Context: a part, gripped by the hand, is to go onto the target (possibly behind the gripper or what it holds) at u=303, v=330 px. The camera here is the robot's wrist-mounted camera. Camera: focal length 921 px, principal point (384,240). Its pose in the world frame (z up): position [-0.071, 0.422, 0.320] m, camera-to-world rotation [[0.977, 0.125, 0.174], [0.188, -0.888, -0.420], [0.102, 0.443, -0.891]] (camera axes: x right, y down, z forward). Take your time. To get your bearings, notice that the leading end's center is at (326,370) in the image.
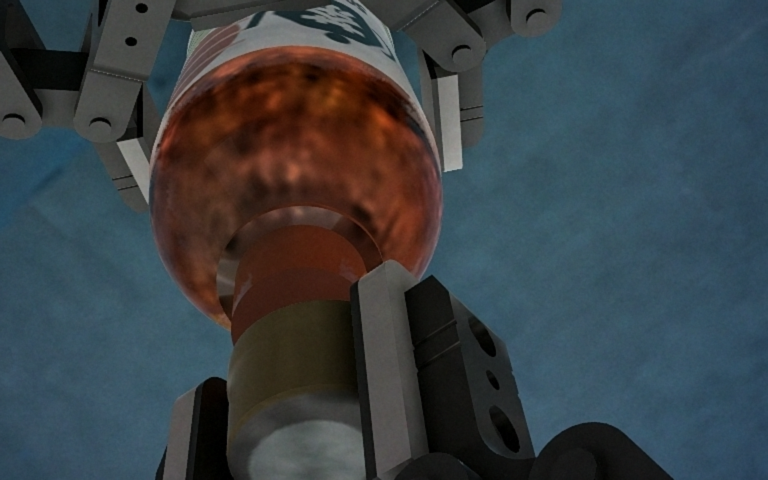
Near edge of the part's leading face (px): (321,298)
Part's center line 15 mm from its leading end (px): (328,445)
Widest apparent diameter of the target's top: 144 px
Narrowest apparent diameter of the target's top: 122 px
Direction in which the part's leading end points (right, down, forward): [-0.07, -0.62, 0.78]
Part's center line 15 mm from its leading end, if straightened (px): (331,429)
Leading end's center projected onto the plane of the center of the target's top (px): (322,321)

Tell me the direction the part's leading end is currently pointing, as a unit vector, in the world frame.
[-0.01, 0.21, -0.98]

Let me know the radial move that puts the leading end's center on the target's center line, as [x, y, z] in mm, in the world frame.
[-2.9, -2.3, 0.0]

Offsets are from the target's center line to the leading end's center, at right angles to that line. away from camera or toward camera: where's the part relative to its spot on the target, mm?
toward camera, 1.7 mm

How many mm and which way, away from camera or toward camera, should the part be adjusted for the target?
1.7 mm away from the camera.

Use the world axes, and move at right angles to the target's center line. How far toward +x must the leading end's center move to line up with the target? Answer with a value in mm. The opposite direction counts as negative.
-2.9

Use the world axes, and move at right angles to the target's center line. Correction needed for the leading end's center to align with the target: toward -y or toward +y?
-y

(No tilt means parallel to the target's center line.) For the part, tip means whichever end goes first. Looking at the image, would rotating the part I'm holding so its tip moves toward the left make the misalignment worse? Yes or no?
No

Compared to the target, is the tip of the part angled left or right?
Right.

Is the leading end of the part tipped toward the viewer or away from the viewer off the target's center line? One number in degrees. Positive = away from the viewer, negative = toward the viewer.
-11.9

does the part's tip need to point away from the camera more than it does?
yes
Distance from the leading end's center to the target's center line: 3.7 mm
